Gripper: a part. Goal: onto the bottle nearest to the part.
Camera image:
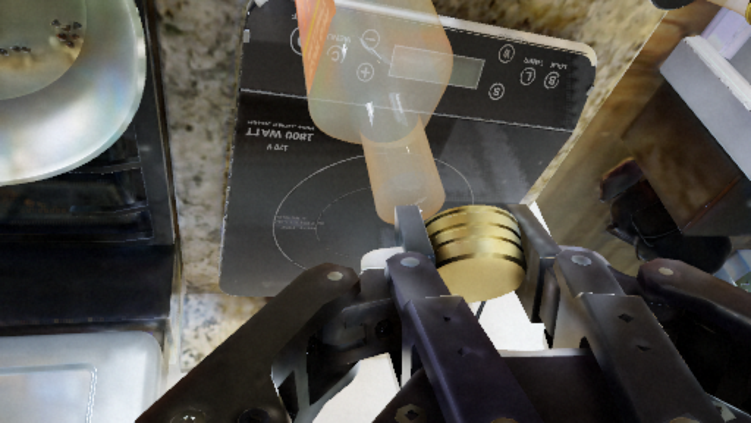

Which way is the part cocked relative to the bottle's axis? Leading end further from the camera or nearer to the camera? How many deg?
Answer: Nearer, 1 degree

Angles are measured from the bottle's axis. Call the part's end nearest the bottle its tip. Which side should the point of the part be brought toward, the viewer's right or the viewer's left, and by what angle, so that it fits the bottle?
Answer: The viewer's left, 8°

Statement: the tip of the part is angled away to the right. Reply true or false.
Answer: true

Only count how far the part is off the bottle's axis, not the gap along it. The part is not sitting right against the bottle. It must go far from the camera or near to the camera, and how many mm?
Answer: Far from the camera, by 8 mm.

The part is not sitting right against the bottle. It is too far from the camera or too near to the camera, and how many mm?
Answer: Too near to the camera, by 8 mm.
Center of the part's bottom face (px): [466, 233]
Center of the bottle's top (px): [410, 203]
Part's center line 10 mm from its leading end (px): [471, 262]
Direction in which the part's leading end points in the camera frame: [-0.03, -0.82, 0.57]
